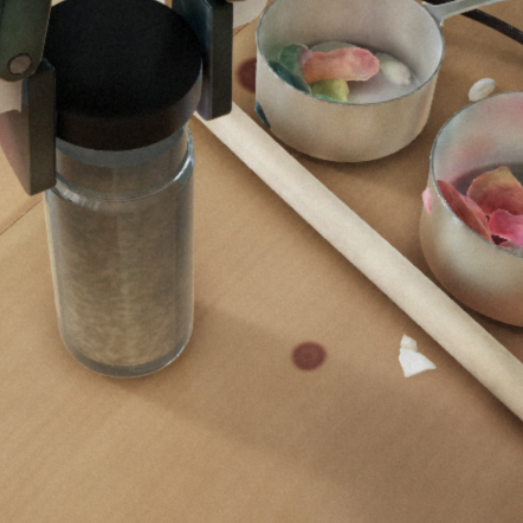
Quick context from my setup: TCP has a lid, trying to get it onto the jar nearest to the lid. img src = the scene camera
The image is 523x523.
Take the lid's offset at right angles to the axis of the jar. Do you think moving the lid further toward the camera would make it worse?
No
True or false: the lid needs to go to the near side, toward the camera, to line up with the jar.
True
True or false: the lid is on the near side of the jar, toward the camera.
False
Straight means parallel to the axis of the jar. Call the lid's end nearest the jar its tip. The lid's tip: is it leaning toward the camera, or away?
away
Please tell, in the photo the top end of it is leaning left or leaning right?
right
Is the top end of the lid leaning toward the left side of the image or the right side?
Right side
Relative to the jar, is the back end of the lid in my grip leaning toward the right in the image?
Yes
